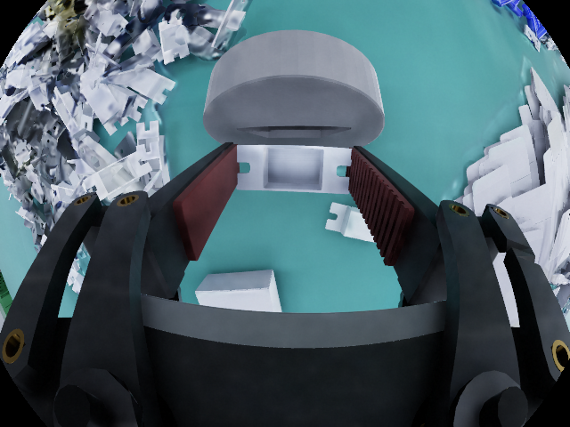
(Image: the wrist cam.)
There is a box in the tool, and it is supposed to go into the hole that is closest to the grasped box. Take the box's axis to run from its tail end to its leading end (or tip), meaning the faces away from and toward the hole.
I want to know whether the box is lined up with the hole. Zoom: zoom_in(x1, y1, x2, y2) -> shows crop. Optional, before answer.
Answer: zoom_in(200, 60, 430, 290)
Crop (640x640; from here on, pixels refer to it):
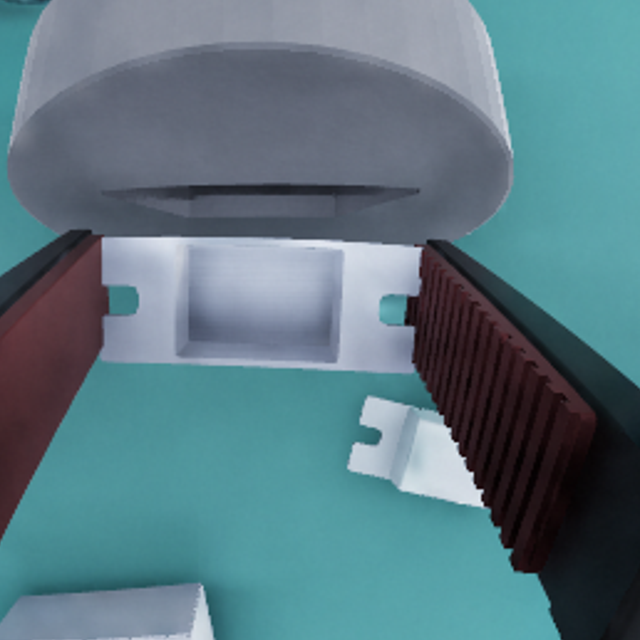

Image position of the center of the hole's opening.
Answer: [260, 201]

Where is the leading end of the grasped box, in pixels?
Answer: [260, 236]

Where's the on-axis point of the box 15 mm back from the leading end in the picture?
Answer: [259, 310]

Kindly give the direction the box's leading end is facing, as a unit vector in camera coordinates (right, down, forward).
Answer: [0.02, -0.93, -0.37]

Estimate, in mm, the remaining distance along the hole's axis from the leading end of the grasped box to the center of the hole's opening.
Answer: 8.5 mm

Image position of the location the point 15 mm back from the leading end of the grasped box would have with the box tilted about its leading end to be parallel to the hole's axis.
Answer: [260, 309]

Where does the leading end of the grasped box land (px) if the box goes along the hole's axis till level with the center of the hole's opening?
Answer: [261, 197]

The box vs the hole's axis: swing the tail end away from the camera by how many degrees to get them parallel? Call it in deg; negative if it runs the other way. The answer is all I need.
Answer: -25

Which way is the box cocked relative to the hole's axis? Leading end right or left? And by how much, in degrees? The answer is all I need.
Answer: 1° right
